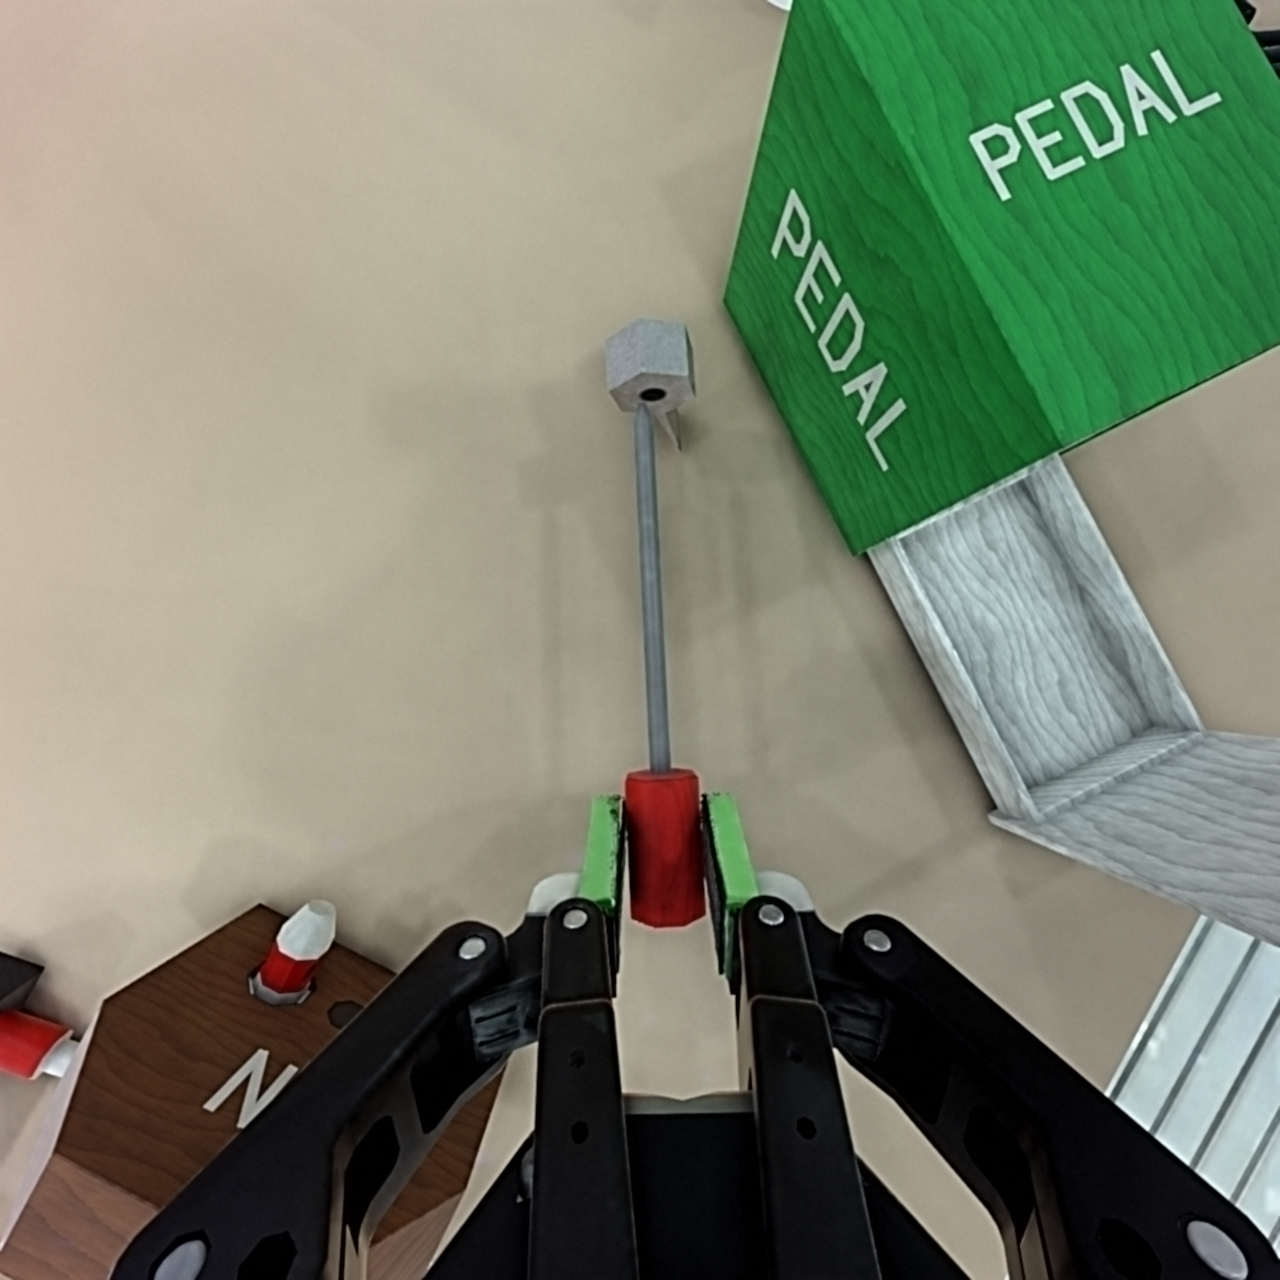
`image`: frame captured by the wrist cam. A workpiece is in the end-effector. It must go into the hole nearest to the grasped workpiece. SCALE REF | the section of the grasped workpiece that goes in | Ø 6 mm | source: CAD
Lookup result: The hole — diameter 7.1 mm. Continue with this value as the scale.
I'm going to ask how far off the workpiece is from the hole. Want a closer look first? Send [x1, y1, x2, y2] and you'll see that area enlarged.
[570, 340, 740, 510]
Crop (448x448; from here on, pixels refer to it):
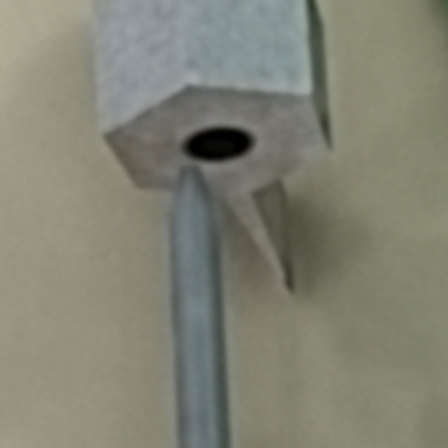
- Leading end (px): (189,167)
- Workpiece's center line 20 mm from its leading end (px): (198,342)
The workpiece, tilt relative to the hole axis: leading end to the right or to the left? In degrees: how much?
1° right
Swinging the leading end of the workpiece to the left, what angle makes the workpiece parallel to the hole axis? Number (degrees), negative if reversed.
1
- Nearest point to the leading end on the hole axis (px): (220,173)
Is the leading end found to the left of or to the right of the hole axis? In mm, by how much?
3 mm left
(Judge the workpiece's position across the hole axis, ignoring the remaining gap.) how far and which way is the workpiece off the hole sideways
3 mm left
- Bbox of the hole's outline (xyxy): [187, 128, 250, 160]
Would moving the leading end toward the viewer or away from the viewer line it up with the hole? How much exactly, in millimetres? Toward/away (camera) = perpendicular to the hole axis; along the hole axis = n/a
2 mm away
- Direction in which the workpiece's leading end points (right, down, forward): [-0.05, -1.00, 0.08]
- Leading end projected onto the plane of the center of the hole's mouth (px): (188,138)
